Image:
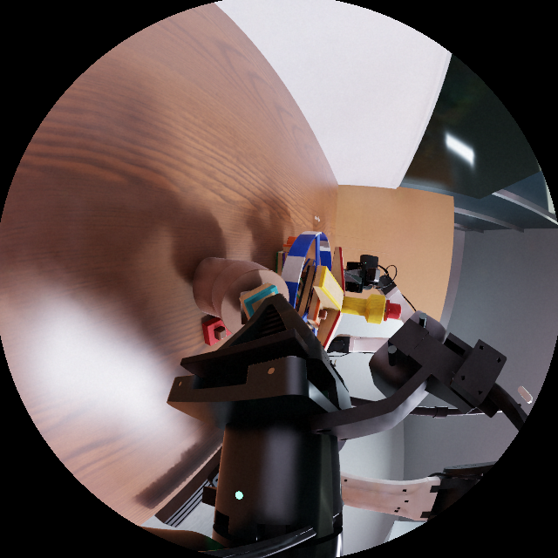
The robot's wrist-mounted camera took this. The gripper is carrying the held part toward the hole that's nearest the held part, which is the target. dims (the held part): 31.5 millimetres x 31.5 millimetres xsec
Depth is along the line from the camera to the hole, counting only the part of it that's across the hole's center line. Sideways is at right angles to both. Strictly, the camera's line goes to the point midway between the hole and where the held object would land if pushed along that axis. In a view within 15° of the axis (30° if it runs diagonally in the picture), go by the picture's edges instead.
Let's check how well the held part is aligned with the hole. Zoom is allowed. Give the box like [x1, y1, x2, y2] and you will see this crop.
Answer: [200, 260, 300, 360]
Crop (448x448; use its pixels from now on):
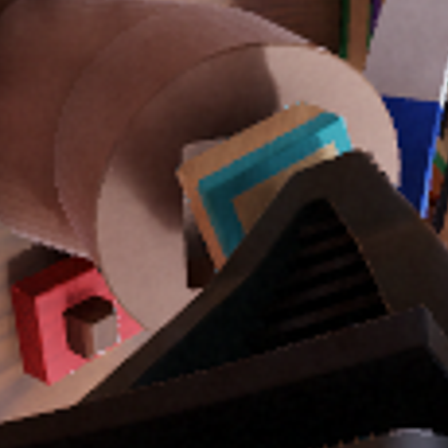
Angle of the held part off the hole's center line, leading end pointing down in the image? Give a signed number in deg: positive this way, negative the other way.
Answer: 5
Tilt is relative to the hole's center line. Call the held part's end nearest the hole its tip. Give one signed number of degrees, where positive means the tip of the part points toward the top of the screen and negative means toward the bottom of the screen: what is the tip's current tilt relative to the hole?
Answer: -5
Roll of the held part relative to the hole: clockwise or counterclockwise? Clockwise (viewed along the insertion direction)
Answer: Counterclockwise
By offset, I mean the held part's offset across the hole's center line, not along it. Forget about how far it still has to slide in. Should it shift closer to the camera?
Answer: No
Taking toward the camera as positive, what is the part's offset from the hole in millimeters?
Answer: 7 mm
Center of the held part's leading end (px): [263, 195]
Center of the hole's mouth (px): [258, 207]
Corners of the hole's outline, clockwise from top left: [181, 144], [330, 121], [325, 260], [186, 292]
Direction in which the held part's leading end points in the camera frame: [-0.55, -0.20, 0.81]
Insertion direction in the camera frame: [-0.51, -0.28, 0.81]
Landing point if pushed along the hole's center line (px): [247, 180]
